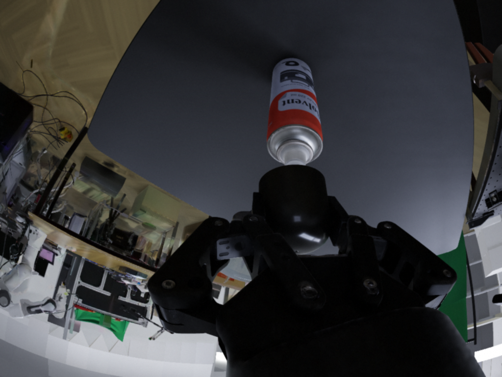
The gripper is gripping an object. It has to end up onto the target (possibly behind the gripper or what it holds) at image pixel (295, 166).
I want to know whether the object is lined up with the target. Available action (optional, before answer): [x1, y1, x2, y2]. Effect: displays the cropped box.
[180, 130, 330, 280]
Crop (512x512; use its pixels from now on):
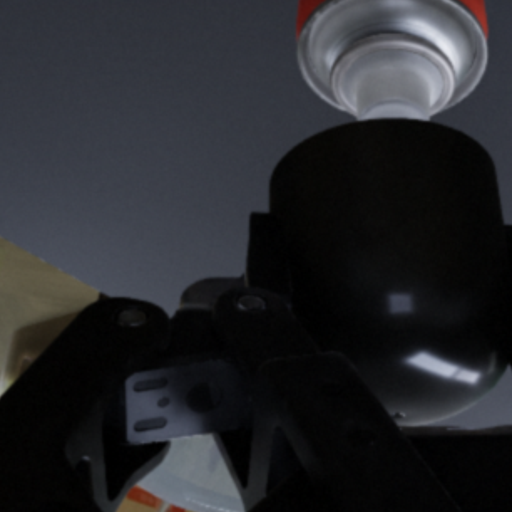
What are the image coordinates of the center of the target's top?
(393, 125)
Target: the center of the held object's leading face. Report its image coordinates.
(383, 188)
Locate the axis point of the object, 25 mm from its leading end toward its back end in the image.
(389, 287)
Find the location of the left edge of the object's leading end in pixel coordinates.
(270, 194)
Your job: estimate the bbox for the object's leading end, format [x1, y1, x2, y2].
[269, 117, 496, 245]
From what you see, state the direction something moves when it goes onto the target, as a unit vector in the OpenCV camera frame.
[0.11, -0.83, 0.55]
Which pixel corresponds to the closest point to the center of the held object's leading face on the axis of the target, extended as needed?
(393, 192)
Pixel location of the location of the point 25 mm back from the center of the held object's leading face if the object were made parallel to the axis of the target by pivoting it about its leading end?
(381, 286)
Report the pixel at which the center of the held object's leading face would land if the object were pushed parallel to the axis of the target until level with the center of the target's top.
(383, 121)
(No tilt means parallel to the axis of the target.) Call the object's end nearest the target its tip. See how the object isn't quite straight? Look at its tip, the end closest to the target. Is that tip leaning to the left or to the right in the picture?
Left
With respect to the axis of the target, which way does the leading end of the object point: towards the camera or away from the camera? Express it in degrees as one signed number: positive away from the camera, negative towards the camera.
-2
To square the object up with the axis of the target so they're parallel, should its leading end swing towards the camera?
No
